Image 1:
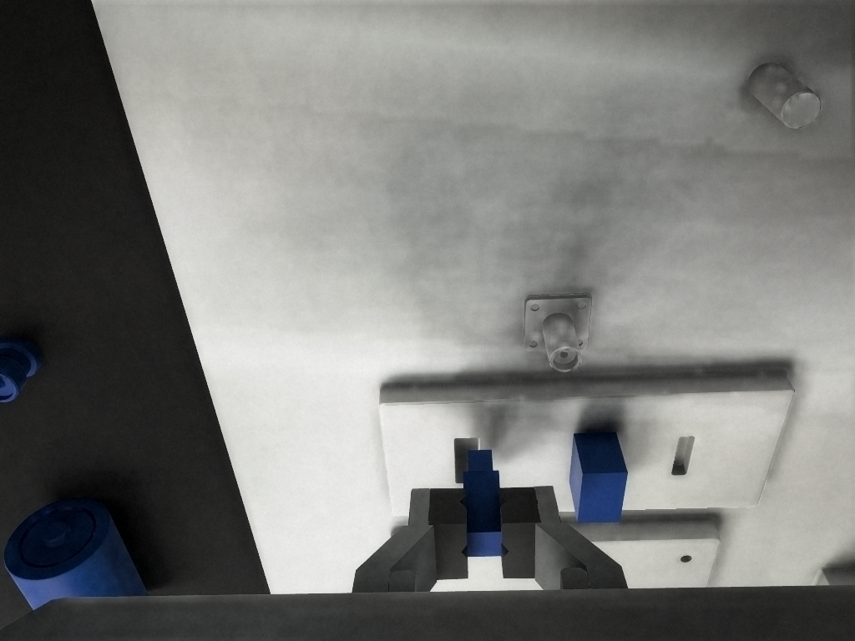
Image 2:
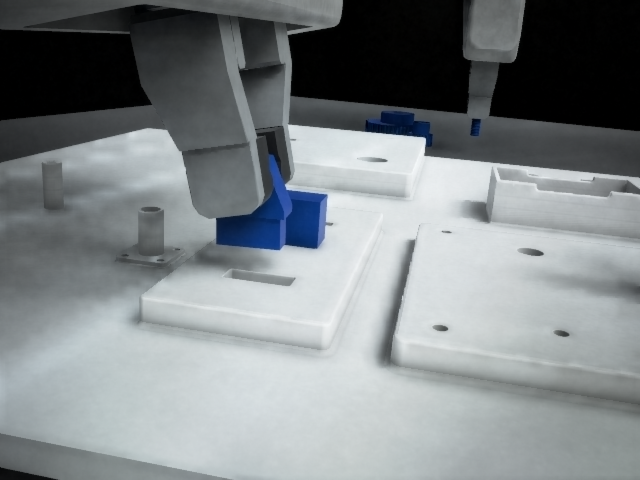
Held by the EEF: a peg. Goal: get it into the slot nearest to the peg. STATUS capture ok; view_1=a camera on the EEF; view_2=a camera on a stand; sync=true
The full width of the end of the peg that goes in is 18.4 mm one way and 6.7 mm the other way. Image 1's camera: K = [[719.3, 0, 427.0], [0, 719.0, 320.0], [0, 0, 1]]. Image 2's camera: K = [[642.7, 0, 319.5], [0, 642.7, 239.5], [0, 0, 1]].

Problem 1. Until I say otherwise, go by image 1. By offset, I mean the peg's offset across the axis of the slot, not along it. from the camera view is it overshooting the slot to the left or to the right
to the right
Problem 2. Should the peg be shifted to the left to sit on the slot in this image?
Yes
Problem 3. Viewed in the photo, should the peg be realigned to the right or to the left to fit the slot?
Left
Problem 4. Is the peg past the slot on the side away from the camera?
No
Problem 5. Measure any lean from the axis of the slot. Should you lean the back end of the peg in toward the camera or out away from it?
away
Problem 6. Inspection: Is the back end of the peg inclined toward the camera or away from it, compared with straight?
The back end is inclined 2° toward the camera.
